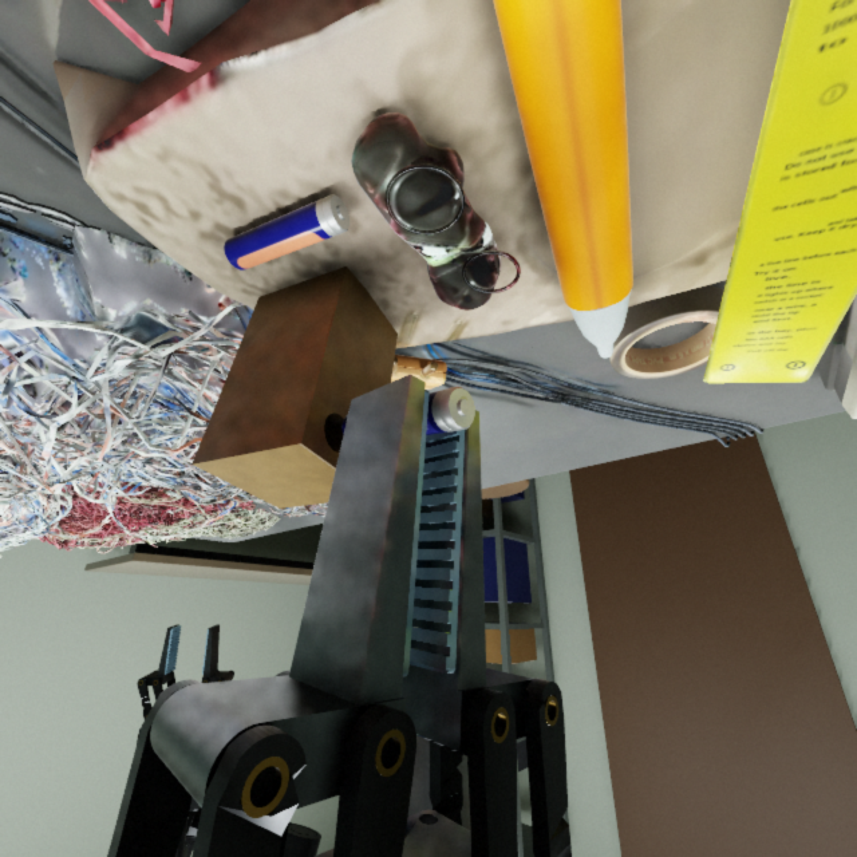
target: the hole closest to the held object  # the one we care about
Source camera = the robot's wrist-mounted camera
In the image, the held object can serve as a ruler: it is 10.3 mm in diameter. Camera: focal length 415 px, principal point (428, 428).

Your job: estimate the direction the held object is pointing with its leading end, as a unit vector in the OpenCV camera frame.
[-0.70, 0.12, 0.71]
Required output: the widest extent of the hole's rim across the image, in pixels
40
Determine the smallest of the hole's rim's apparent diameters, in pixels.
24
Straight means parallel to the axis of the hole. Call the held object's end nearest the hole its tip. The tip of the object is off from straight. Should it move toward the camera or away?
toward
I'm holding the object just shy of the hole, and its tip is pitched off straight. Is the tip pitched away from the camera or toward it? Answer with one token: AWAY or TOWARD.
AWAY
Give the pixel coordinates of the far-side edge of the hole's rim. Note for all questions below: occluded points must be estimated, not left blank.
(348, 430)
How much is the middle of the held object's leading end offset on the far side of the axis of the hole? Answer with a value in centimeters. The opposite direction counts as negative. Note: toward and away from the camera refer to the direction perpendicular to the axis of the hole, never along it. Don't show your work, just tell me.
0.06
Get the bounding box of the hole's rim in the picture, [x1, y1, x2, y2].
[324, 413, 349, 452]
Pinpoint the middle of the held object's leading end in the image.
(355, 429)
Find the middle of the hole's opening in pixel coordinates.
(337, 432)
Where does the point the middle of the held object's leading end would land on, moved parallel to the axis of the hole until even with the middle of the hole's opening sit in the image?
(338, 432)
